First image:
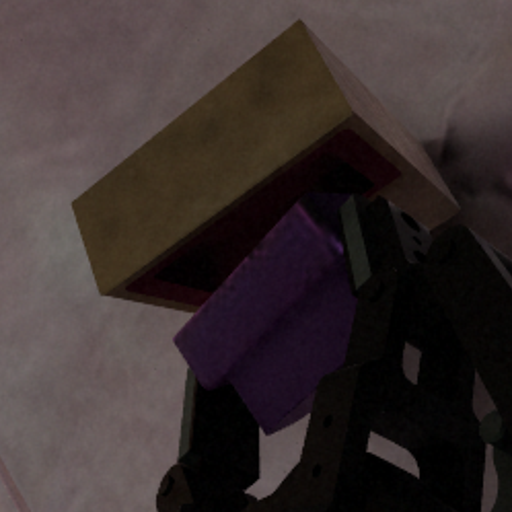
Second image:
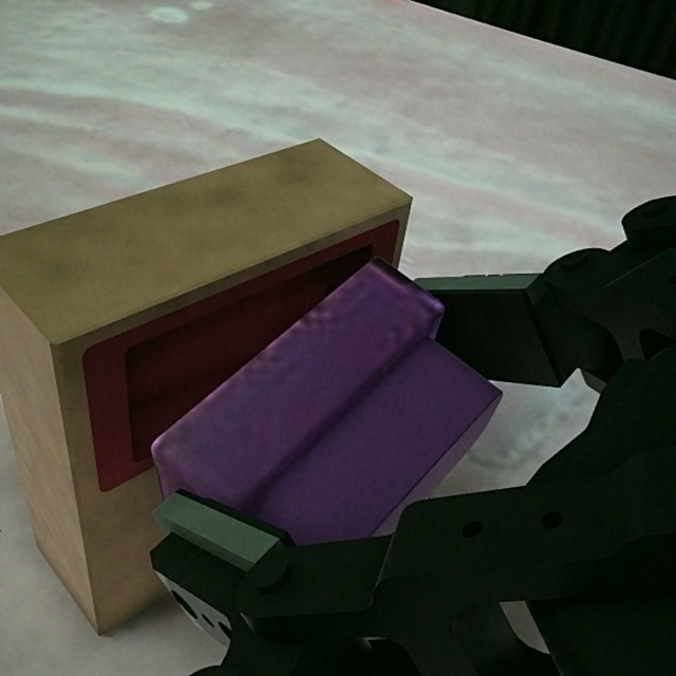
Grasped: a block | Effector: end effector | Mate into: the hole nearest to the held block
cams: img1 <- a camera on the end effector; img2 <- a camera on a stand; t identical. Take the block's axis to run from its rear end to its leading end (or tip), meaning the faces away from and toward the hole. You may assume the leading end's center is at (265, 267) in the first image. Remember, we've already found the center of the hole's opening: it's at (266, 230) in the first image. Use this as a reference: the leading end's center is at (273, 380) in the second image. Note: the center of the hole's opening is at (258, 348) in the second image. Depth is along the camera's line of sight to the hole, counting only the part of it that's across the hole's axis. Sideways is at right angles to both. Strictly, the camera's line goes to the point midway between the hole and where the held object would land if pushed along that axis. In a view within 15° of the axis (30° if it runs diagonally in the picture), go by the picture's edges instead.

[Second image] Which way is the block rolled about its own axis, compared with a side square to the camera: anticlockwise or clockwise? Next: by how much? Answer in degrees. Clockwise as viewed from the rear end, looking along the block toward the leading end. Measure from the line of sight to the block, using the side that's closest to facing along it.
25° clockwise

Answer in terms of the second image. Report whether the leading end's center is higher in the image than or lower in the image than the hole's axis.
Lower

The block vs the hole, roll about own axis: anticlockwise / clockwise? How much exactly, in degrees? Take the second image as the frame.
11° anticlockwise

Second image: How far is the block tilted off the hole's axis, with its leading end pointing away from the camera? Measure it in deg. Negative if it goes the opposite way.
-12

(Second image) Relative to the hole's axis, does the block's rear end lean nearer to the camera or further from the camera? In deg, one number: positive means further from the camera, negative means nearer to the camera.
12

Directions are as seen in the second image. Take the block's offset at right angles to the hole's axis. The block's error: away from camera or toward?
Toward the camera.

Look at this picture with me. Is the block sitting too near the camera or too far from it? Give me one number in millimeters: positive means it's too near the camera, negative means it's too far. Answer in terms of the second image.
+3.6 mm
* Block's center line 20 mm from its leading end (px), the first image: (305, 321)
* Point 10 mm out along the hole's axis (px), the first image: (278, 258)
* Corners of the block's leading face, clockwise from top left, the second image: (149, 444), (379, 252), (361, 335), (164, 512)
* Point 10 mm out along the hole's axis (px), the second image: (287, 374)
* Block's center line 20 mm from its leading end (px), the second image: (345, 440)
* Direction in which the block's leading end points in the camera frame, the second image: [-0.75, -0.59, 0.31]
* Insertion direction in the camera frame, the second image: [-0.67, -0.55, 0.51]
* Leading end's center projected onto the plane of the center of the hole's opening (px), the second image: (242, 352)
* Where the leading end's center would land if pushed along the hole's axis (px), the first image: (252, 237)
